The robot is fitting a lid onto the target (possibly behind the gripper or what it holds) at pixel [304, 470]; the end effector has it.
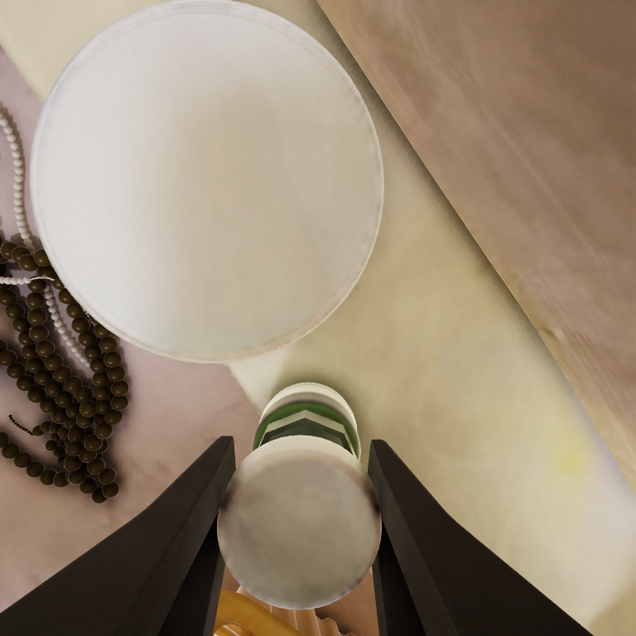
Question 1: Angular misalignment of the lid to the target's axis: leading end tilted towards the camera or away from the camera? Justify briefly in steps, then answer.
Leading end at (300, 510)
10 mm back along its center line: (299, 535)
If it were straight, that would be at (298, 538)
The difference has a component of 3.2 px towards the camera
At about 4.87 px/mm, that's 3.2 / 4.87 = 0.7 mm
Its tail end leans asin(0.7 / 10) = 4° that way, so its leading end points away from the camera
Answer: Away
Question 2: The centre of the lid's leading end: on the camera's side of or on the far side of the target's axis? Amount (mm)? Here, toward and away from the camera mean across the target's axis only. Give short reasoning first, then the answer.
Leading end at (300, 510), target at (304, 470)
Gap along the axis ≈ 17.5 mm
Pushed straight on, it lands at (303, 472)
Its miss has a component of 1.3 px away from the camera
Scale that way ≈ 3.79 px/mm
Offset = 1.3 / 3.79 = 0.3 mm
Answer: 0.3 mm to the far side
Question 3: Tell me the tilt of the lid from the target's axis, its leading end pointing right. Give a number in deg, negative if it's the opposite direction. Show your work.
Leading end at (300, 510)
10 mm back along its center line: (299, 535)
If it were straight, that would be at (298, 538)
The difference has a component of 0.5 px right
At about 5.24 px/mm, that's 0.5 / 5.24 = 0.1 mm
Its tail end leans asin(0.1 / 10) = 1° that way, so its leading end points left
Answer: -1
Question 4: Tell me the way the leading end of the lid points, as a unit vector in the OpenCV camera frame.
[-0.01, -0.07, 1.00]
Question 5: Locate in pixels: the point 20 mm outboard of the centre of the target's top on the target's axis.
(301, 515)
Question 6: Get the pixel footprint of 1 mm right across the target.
4.0
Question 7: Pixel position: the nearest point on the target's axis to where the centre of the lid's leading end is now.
(301, 508)
